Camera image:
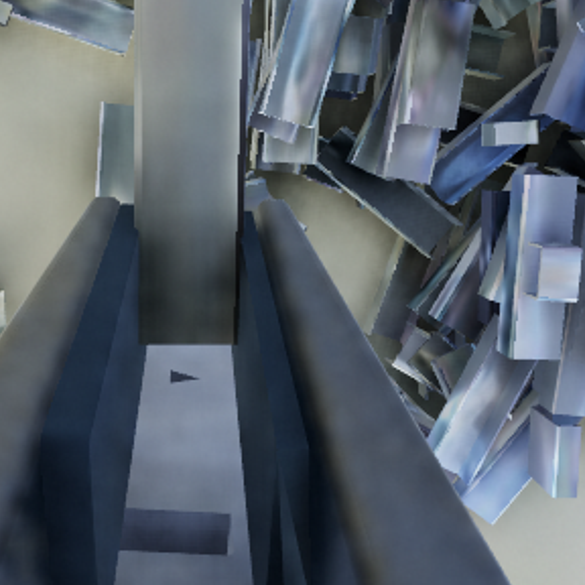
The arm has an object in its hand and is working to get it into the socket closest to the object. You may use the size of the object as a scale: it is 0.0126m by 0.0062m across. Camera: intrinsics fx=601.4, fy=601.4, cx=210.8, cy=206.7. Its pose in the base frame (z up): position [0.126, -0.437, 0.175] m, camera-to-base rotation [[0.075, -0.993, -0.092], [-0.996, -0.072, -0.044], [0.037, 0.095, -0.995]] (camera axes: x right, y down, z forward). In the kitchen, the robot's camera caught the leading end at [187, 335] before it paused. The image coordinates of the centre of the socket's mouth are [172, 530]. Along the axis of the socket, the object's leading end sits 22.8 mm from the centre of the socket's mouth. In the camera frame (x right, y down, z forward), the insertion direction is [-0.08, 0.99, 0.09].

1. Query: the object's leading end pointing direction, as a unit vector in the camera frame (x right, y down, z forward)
[-0.02, 0.99, 0.15]
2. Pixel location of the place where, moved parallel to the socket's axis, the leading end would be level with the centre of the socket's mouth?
[174, 511]
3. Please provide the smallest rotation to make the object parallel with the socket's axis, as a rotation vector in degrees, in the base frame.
[0, 3, -3]
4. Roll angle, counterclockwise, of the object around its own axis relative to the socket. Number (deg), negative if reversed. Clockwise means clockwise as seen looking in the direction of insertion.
1
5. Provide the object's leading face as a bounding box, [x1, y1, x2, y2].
[133, 325, 241, 344]
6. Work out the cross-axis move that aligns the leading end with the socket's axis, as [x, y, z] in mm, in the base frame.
[0.0, 0.1, 3.8]
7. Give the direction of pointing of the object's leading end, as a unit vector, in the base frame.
[-1.00, -0.06, -0.06]
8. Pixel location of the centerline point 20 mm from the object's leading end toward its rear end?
[189, 171]
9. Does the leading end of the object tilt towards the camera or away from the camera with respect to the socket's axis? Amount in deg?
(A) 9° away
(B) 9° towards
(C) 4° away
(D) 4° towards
C
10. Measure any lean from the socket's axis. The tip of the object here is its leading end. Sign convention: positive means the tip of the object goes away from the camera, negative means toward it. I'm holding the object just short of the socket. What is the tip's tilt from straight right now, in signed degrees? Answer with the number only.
4
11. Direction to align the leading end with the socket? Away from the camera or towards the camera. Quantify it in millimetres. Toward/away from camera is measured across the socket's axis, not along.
3.8 mm towards
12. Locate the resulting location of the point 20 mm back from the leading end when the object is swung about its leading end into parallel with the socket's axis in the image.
[199, 171]
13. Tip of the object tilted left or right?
Right
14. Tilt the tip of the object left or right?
Left
